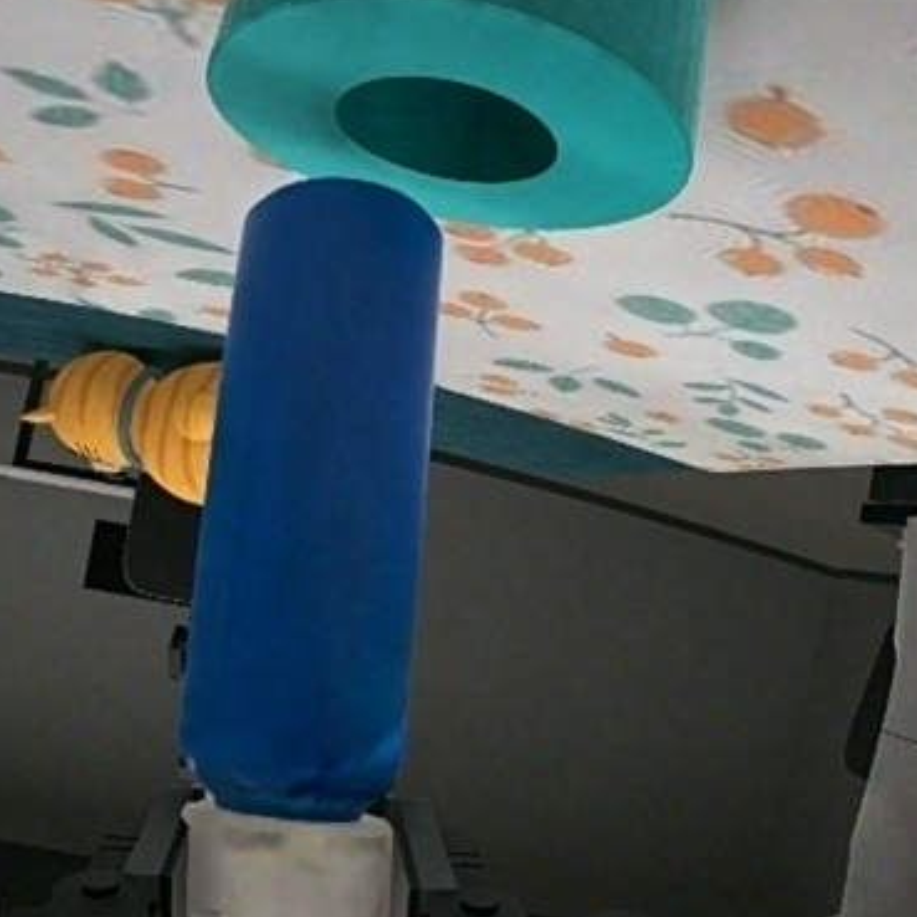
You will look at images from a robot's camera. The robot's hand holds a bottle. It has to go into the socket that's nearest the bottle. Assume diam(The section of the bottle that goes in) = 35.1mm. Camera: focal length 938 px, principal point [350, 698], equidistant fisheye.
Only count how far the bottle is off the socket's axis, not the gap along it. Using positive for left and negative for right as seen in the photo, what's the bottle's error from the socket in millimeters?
+14 mm
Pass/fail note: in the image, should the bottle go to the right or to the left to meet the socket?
To the right
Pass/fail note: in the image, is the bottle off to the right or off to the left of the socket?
Off to the left
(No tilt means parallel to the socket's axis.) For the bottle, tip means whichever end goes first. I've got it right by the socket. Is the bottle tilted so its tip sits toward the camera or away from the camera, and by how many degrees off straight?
Tip away from the camera, 10.3°
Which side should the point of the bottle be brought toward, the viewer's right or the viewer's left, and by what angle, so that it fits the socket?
The viewer's right, 6.1°
